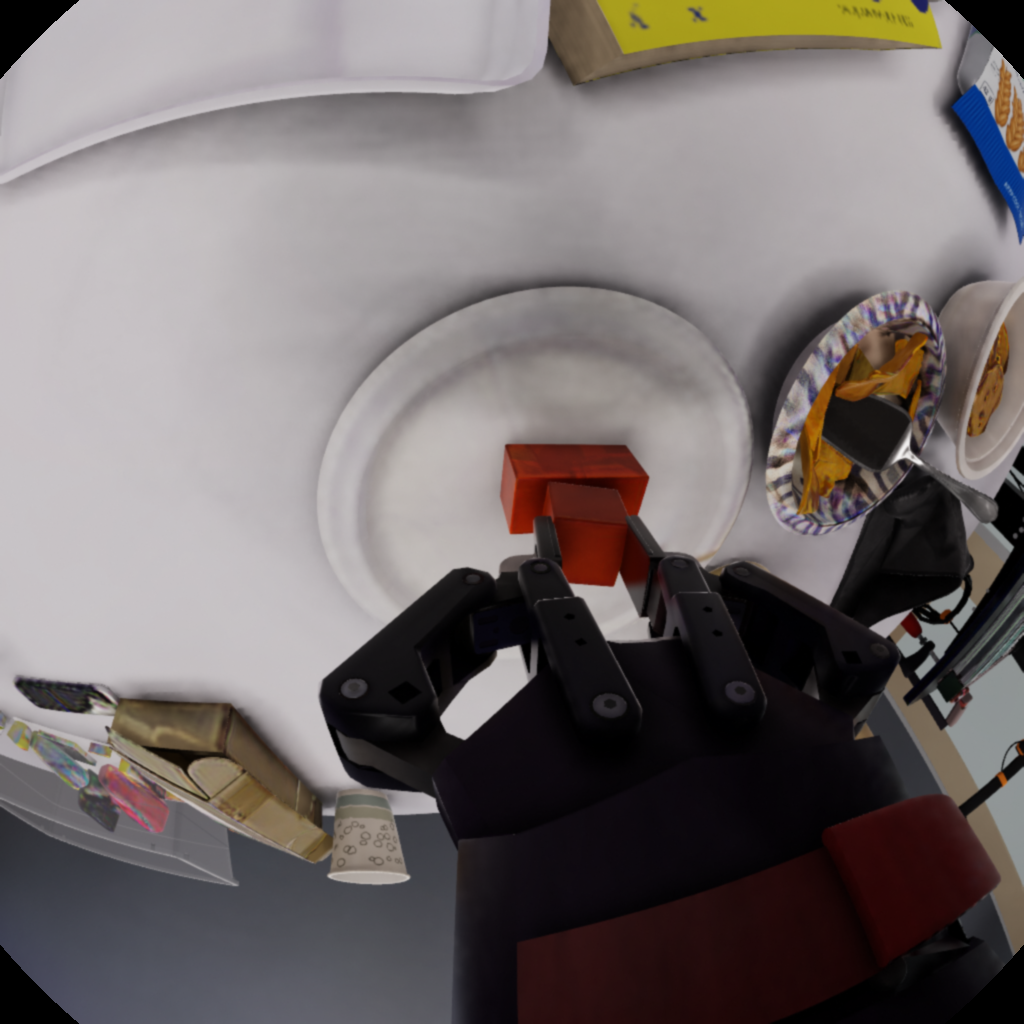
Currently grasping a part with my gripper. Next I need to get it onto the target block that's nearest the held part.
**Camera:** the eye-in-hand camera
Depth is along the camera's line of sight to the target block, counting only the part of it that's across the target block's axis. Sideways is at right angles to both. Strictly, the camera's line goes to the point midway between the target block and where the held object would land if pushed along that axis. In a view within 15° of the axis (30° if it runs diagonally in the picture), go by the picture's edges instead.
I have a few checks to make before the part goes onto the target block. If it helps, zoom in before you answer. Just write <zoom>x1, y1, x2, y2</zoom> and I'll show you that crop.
<zoom>450, 380, 750, 680</zoom>
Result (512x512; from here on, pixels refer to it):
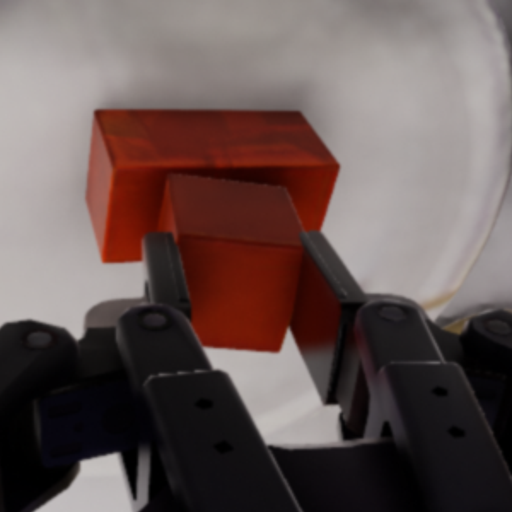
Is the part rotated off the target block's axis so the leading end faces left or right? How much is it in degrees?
right, 6°
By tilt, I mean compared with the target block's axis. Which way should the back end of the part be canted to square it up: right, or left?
It should be canted right.
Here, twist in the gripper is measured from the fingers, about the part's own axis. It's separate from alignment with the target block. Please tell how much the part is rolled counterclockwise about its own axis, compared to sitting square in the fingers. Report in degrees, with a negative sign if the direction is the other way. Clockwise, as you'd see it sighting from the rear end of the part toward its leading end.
-7
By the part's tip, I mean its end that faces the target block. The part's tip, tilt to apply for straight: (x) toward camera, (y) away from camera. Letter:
x
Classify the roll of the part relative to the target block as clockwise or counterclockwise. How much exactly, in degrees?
clockwise, 3°
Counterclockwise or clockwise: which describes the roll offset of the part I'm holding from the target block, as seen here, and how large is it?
Clockwise, 3°.
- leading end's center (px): [216, 230]
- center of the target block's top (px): [223, 215]
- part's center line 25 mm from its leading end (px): [230, 291]
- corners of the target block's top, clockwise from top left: [112, 167], [342, 164], [314, 255], [101, 265]
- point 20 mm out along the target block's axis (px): [248, 267]
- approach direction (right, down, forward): [-0.18, -0.61, 0.77]
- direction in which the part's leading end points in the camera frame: [-0.01, -0.51, 0.86]
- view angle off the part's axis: 32°
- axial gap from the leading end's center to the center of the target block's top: 4.9 mm
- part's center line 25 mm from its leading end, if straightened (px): [248, 301]
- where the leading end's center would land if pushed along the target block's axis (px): [210, 218]
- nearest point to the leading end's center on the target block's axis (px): [228, 227]
